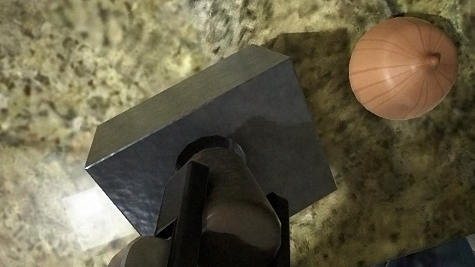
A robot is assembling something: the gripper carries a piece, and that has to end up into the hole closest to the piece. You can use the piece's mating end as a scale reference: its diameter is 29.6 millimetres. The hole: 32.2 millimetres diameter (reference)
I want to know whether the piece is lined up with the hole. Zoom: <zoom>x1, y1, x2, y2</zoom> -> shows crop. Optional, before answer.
<zoom>130, 77, 320, 267</zoom>
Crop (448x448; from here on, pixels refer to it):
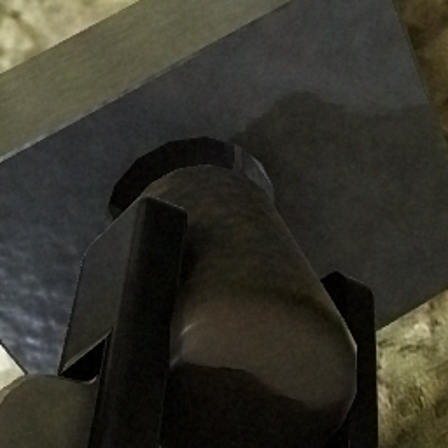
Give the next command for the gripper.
Swing the piece's back end 2 degrees right and 3 degrees farther from the camera, pivoting on its leading end. Move the piece 1.9 mm closer to the camera. Then guide it straight in.
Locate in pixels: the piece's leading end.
[197, 230]
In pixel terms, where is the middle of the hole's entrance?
[192, 217]
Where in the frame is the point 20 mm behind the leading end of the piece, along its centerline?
[218, 287]
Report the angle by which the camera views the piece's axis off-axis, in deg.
29
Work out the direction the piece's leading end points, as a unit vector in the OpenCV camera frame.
[-0.24, -0.34, 0.91]
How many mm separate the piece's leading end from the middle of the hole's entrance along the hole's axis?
1.9 mm
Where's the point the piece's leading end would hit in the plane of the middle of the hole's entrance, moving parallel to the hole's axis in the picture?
[195, 225]
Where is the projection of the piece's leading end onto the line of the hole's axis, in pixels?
[194, 222]
